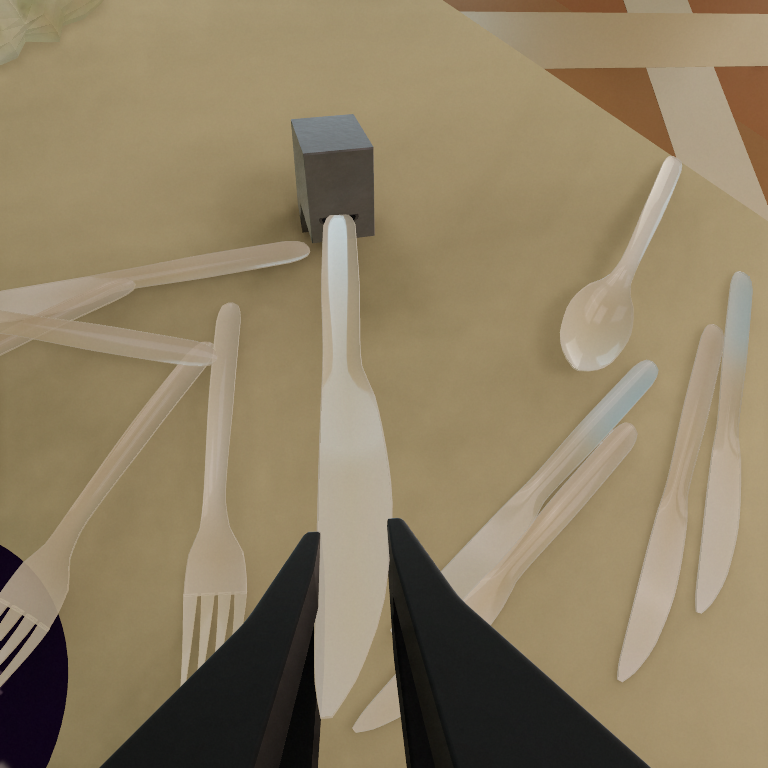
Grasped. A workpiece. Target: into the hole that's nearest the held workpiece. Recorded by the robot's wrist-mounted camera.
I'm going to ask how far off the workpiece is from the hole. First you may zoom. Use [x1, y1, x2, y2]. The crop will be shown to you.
[300, 180, 410, 290]
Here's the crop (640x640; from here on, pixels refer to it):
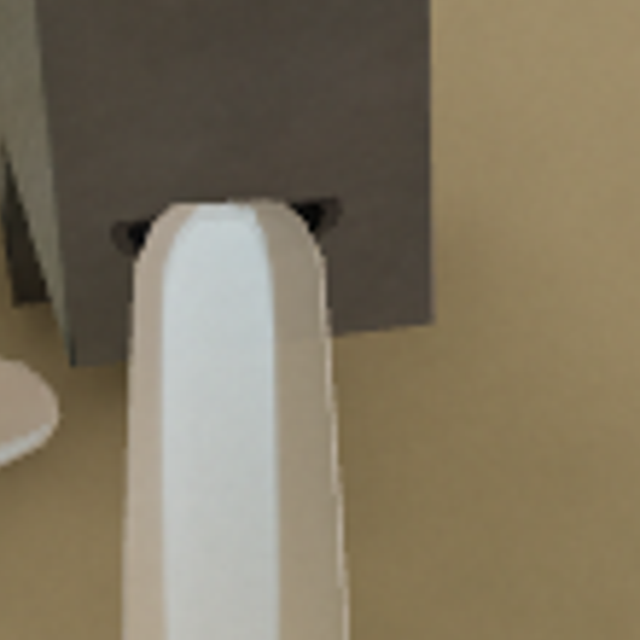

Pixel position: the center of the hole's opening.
x=227, y=241

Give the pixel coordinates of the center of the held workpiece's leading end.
x=227, y=205

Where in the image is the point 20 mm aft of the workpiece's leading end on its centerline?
x=233, y=360

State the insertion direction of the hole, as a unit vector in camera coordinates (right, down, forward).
[-0.24, -0.67, 0.70]

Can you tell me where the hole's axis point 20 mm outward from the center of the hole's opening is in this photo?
x=286, y=392

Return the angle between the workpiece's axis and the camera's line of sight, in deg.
27

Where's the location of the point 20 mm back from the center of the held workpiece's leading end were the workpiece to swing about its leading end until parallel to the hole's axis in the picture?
x=287, y=356

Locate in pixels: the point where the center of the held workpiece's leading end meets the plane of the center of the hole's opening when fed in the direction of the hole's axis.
x=224, y=197

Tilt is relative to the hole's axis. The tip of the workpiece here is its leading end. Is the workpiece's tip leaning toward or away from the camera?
It's leaning away from the camera.

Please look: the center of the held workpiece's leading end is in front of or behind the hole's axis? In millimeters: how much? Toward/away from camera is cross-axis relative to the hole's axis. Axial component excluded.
2.9 mm in front

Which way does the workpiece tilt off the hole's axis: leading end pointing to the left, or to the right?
Right
